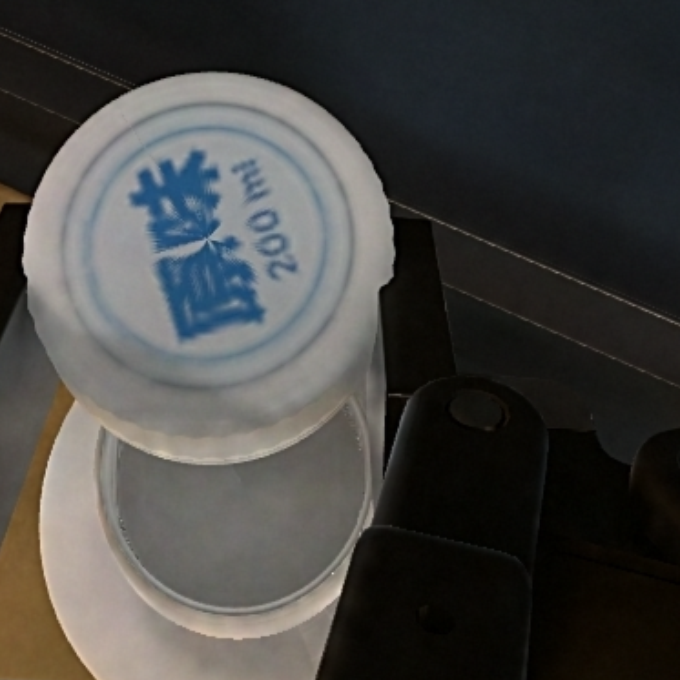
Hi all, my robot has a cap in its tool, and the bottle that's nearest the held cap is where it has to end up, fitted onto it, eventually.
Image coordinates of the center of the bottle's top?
(237,462)
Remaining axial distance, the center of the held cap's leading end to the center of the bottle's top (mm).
Can't tell exactly from nearly end-on: about 6 to 24 mm. A side view would help.
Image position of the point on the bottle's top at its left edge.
(92,462)
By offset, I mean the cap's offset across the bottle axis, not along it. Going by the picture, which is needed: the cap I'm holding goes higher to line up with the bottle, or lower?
lower
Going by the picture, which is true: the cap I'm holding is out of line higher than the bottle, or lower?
higher
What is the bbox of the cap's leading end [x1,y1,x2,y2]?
[43, 120, 388, 464]
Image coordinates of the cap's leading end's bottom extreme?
(211,465)
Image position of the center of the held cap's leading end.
(216,282)
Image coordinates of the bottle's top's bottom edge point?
(234,625)
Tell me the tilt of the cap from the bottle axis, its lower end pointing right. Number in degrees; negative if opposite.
0
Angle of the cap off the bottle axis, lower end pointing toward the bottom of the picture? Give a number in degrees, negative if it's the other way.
0
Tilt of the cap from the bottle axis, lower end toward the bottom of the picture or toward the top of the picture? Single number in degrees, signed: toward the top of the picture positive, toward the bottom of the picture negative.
0
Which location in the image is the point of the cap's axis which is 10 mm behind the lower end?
(211,257)
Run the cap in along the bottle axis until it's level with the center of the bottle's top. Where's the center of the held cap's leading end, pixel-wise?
(219,304)
